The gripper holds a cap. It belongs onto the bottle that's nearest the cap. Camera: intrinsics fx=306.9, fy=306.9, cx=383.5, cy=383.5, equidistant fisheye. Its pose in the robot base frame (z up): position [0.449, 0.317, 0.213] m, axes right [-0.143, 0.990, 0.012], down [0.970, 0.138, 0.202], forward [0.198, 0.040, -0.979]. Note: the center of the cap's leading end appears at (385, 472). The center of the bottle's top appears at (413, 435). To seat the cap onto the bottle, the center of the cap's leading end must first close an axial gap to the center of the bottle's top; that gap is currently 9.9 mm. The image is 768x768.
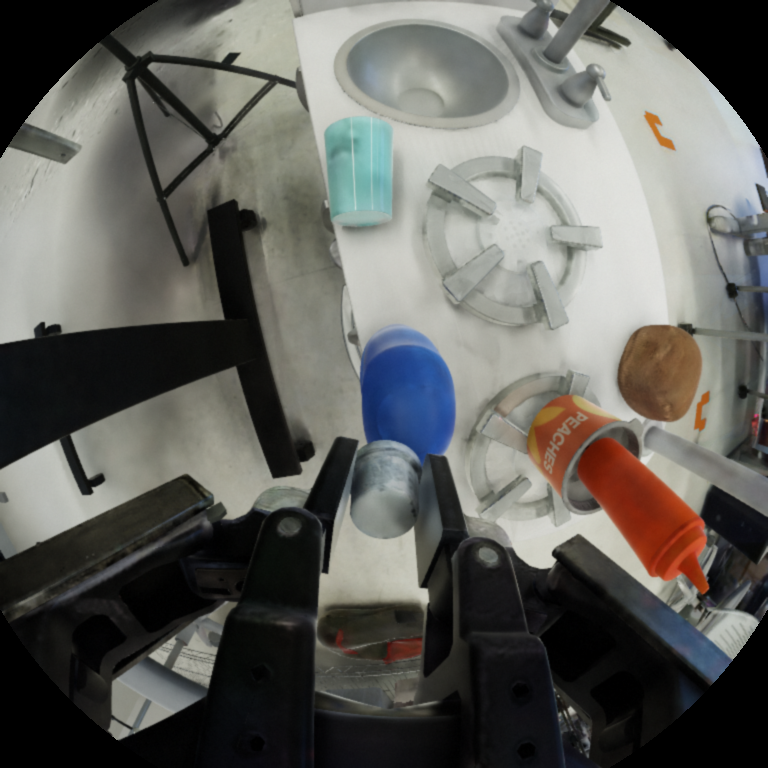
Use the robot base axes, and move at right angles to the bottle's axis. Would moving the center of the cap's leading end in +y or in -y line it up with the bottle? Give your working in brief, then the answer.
Move right ≈ 11.9 mm, along [-0.29, 0.96, 0.00]
Move away from the camera ≈ -8.3 mm, along [0.96, 0.29, 0.00]
y: 11.9 × 0.96 + -8.3 × 0.29 = 9.0 mm
So: +y
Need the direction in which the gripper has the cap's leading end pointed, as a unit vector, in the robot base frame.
[-0.04, 0.02, -1.00]
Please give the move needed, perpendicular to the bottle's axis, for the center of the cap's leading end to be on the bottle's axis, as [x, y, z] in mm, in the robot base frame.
[-11.3, 9.0, 0.0]
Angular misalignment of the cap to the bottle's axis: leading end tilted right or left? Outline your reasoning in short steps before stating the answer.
Leading end at (385, 472)
20 mm back along its center line: (384, 506)
If it were straight, that would be at (386, 504)
The difference has a component of 2.4 px left
At about 3.47 px/mm, that's 2.4 / 3.47 = 0.7 mm
Its rear end leans asin(0.7 / 20) = 2° that way, so its leading end points right
So: Right
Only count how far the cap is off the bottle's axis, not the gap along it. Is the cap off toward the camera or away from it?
away
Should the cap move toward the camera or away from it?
toward
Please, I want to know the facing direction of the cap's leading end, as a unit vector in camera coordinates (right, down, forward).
[0.02, -0.23, 0.97]
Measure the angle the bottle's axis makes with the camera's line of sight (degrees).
22
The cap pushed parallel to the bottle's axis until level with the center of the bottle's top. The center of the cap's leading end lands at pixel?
(384, 460)
